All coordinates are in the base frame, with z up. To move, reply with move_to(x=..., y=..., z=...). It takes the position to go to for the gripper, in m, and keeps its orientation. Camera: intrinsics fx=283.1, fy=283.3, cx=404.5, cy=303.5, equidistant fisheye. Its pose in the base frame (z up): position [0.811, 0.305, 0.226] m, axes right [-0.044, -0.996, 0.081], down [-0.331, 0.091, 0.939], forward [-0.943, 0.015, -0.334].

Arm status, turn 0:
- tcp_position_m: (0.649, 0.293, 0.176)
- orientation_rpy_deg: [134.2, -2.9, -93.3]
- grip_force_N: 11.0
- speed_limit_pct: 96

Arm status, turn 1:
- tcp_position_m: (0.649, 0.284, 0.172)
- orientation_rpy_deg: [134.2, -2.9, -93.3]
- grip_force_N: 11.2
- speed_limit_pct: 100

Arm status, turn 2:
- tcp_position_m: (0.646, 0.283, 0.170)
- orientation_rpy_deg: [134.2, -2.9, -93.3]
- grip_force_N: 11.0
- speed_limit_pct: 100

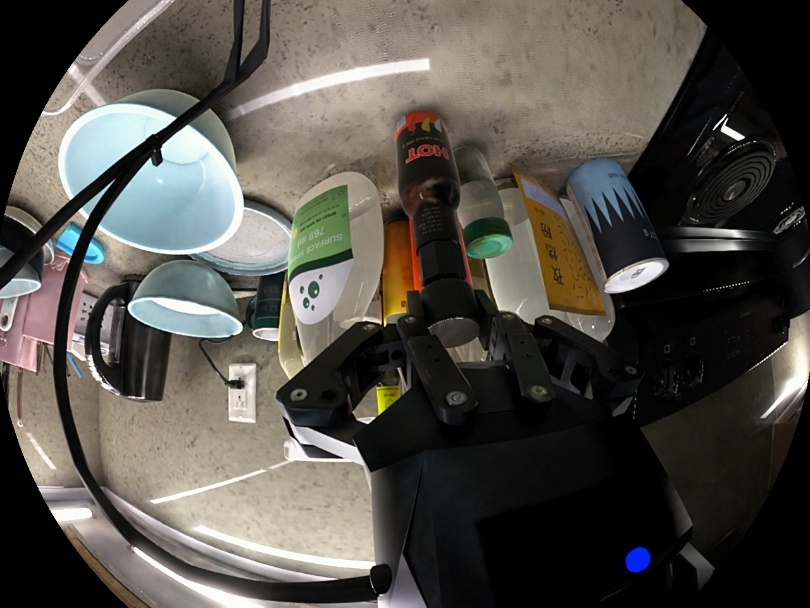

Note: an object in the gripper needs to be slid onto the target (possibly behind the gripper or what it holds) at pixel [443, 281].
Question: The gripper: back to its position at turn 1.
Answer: move_to(x=0.649, y=0.284, z=0.172)
